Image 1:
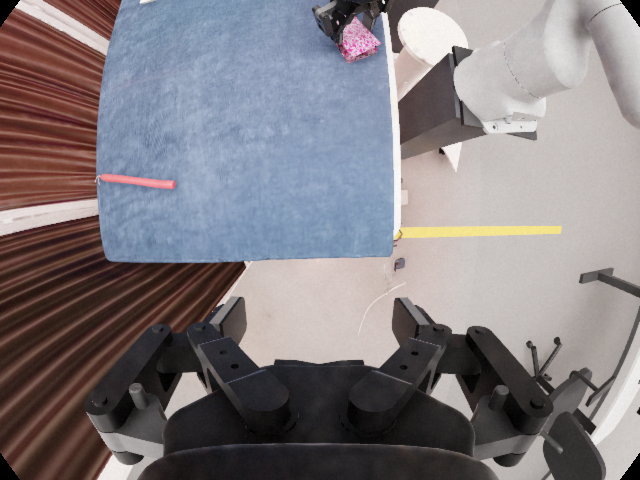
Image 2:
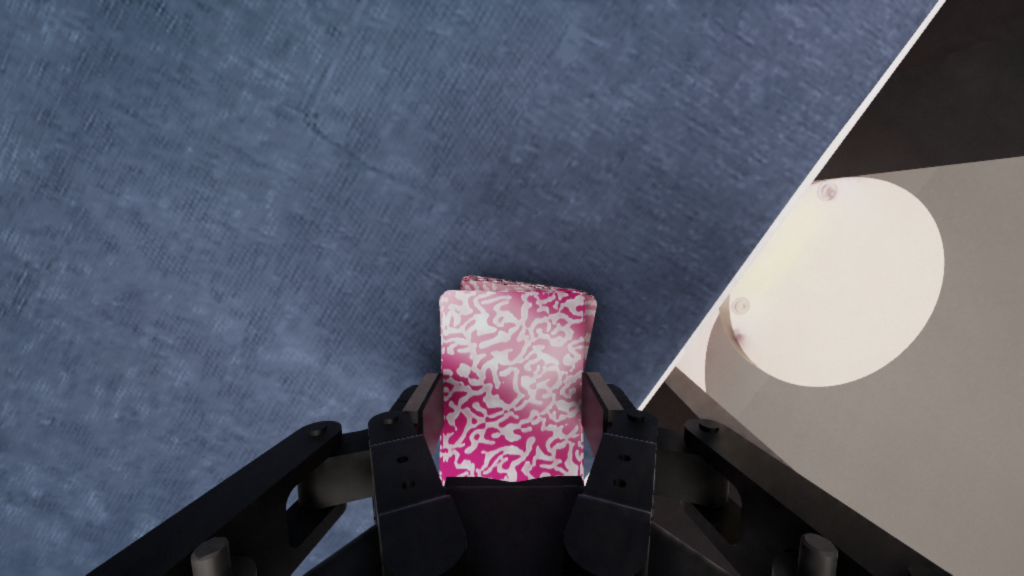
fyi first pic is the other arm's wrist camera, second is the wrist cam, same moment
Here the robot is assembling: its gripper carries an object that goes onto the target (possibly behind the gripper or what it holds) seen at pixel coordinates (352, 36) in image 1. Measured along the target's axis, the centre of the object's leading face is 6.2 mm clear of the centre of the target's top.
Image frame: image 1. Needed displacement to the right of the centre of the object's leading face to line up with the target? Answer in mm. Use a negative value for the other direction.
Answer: 0

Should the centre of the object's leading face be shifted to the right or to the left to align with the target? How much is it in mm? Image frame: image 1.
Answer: 0 mm

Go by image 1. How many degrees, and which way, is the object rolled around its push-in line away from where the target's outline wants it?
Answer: 10° counterclockwise.

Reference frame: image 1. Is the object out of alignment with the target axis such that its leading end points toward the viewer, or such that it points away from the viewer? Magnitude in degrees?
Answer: Toward, 5 degrees

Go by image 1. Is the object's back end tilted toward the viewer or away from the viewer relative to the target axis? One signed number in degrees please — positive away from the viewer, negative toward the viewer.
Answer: 5

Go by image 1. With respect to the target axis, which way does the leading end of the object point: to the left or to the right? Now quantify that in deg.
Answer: Right, 6 degrees

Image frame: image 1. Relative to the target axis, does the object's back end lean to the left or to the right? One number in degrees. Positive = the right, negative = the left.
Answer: -6

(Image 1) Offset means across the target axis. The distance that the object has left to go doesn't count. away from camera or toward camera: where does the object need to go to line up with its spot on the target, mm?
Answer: away from camera, 1 mm
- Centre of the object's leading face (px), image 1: x=352, y=34
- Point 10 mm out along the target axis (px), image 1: x=352, y=33
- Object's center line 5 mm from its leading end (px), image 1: x=352, y=32
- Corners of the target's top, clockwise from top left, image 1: x=326, y=23, x=355, y=14, x=378, y=50, x=348, y=59
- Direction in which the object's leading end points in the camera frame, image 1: [0.06, -0.08, 0.99]
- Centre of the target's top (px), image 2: x=515, y=385
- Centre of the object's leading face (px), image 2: x=514, y=392
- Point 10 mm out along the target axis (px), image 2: x=515, y=395
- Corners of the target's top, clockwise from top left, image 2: x=461, y=278, x=599, y=298, x=563, y=480, x=438, y=464
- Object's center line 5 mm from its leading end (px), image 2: x=514, y=397
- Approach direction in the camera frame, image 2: [-0.02, -0.19, 0.98]
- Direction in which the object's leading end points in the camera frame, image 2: [-0.01, -0.06, 1.00]
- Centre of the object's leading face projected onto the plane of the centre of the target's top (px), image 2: x=514, y=386
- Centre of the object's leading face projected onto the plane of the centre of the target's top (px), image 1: x=352, y=36
